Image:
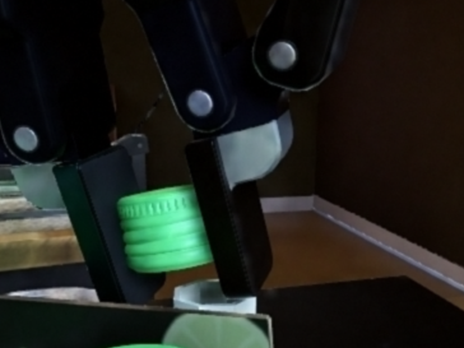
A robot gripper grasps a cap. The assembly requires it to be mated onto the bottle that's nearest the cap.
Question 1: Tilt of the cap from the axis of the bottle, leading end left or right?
right
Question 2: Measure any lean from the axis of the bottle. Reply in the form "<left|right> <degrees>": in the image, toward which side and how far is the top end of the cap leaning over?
left 10
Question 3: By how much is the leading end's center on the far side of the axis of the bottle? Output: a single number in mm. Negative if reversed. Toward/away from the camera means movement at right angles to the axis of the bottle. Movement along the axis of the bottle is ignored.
-0.2
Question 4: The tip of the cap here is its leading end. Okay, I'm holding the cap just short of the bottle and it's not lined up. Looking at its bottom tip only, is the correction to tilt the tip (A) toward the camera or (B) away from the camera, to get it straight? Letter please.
B
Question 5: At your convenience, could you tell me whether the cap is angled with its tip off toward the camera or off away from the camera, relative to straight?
Toward
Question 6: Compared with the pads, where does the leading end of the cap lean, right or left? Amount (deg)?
0°
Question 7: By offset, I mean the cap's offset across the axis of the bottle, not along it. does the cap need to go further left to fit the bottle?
no
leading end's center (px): (185, 260)
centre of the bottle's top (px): (214, 292)
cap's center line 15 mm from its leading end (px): (173, 198)
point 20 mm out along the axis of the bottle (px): (214, 212)
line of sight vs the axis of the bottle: 70°
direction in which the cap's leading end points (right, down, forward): [0.15, 0.98, 0.14]
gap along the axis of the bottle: 8.4 mm
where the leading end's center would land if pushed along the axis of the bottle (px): (186, 293)
